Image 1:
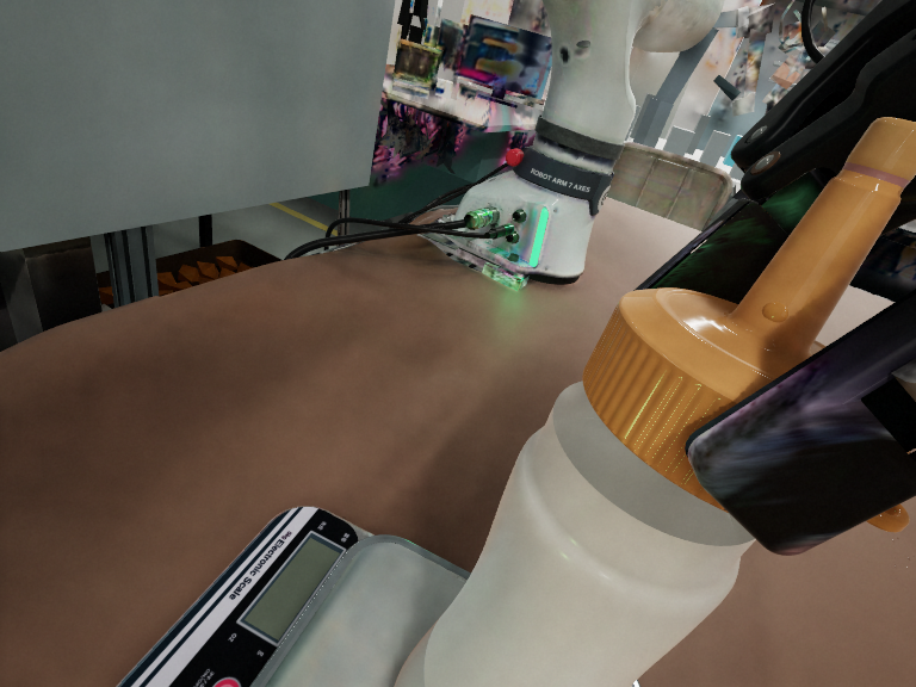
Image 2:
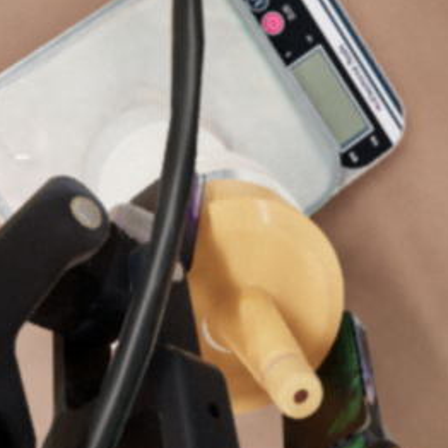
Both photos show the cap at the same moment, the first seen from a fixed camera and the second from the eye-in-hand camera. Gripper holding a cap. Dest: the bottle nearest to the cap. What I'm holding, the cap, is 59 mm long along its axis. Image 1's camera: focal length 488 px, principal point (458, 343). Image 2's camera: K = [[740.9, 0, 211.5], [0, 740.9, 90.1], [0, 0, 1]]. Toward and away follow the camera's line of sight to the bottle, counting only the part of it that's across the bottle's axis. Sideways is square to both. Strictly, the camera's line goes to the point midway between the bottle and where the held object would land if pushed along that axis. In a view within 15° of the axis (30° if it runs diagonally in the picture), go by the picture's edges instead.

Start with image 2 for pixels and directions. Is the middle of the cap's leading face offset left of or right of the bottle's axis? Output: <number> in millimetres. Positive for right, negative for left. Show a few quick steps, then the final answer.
Leading end at (220, 280), bottle at (219, 245)
Gap along the axis ≈ 22.4 mm
Pushed straight on, it lands at (203, 258)
Its miss has a component of 15.5 px left
Scale that way ≈ 3.42 px/mm
Offset = 15.5 / 3.42 = 4.5 mm
=> -4.5
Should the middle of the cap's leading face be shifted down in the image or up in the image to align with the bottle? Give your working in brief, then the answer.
Leading end at (220, 280), bottle at (219, 245)
Gap along the axis ≈ 22.4 mm
Pushed straight on, it lands at (203, 258)
Its miss has a component of 13.1 px down in the image
Scale that way ≈ 3.46 px/mm
Offset = 13.1 / 3.46 = 3.8 mm
=> Up
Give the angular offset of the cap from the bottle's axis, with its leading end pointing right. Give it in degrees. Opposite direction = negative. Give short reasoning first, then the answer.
Leading end at (220, 280)
50 mm back along its center line: (284, 373)
If it were straight, that would be at (279, 353)
The difference has a component of 6.1 px right
At about 5.03 px/mm, that's 6.1 / 5.03 = 1.2 mm
Its rear end leans asin(1.2 / 50) = 1° that way, so its leading end points left
=> -1
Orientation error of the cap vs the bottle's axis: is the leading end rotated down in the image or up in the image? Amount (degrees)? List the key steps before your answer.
Leading end at (220, 280)
50 mm back along its center line: (284, 373)
If it were straight, that would be at (279, 353)
The difference has a component of 20.3 px down in the image
At about 5.18 px/mm, that's 20.3 / 5.18 = 3.9 mm
Its rear end leans asin(3.9 / 50) = 4° that way, so its leading end points up in the image
=> 4 degrees up
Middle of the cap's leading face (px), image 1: (704, 426)
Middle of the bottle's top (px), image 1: (631, 488)
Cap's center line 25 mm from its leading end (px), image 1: (776, 321)
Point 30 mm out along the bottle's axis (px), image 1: (694, 387)
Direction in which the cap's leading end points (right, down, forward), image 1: [-0.29, 0.84, 0.46]
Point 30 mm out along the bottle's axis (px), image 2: (245, 273)
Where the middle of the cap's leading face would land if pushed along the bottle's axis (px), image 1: (656, 497)
